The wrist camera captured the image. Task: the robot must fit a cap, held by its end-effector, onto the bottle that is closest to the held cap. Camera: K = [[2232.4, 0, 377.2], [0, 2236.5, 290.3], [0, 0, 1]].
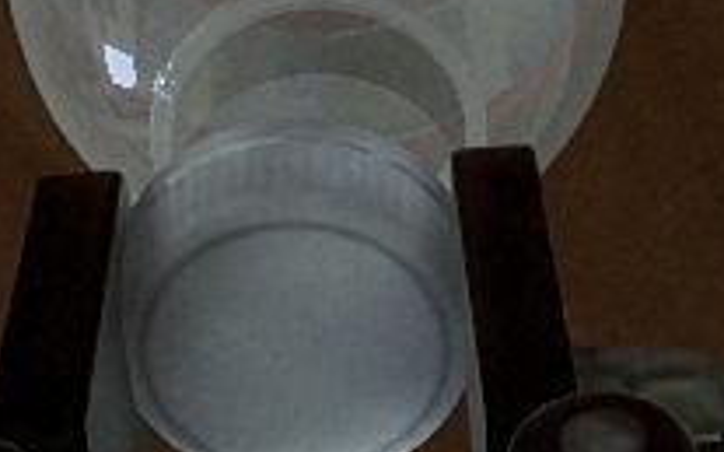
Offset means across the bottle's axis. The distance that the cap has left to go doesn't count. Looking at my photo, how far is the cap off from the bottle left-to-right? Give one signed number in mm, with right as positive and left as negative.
-2 mm
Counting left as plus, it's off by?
2 mm
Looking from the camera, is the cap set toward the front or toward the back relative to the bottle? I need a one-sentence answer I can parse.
It is set toward the back.
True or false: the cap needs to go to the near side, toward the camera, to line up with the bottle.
True
